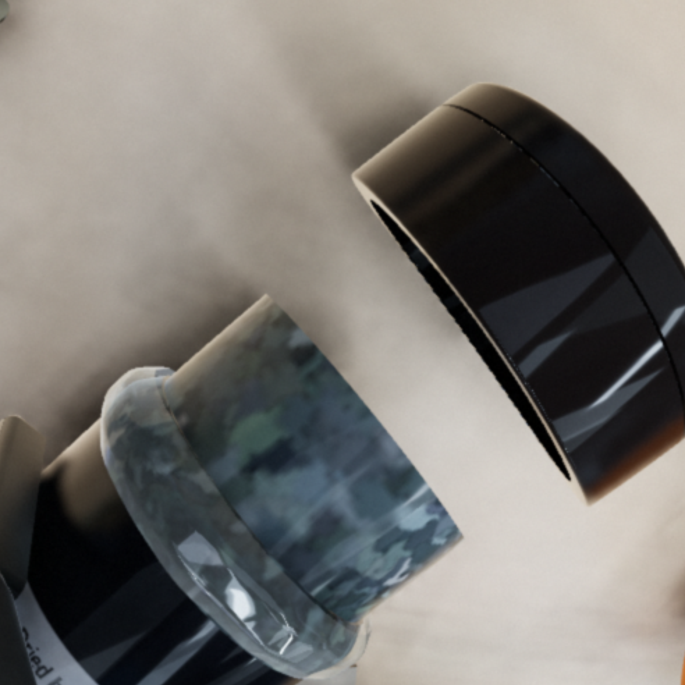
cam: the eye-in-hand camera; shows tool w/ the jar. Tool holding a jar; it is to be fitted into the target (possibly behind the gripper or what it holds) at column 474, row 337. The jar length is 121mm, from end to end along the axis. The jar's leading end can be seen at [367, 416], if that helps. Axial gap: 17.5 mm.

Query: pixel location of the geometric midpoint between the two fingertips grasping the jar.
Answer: [102, 552]
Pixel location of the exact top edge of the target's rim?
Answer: [371, 204]
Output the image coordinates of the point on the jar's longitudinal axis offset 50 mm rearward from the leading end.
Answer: [97, 629]
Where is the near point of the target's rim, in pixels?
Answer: [483, 330]
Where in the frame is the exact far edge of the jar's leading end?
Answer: [365, 419]
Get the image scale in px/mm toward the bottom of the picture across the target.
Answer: 8.1
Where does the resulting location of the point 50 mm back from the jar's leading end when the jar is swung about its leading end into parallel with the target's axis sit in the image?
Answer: [112, 591]
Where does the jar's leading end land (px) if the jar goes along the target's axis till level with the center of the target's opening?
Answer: [474, 338]
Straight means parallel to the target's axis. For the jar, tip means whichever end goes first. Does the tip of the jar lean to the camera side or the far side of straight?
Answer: It leans to the far side, by 11°.
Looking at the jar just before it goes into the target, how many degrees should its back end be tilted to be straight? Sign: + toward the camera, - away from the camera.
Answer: -11°
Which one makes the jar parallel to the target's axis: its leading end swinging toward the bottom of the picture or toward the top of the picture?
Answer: Down
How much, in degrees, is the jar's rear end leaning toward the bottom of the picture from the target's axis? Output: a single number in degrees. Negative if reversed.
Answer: 4
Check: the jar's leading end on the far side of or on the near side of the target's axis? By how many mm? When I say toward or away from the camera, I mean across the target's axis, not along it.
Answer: Unclear from this view: somewhere between 12 mm to the near side and 4 mm to the far side. A closer look or another angle would help.
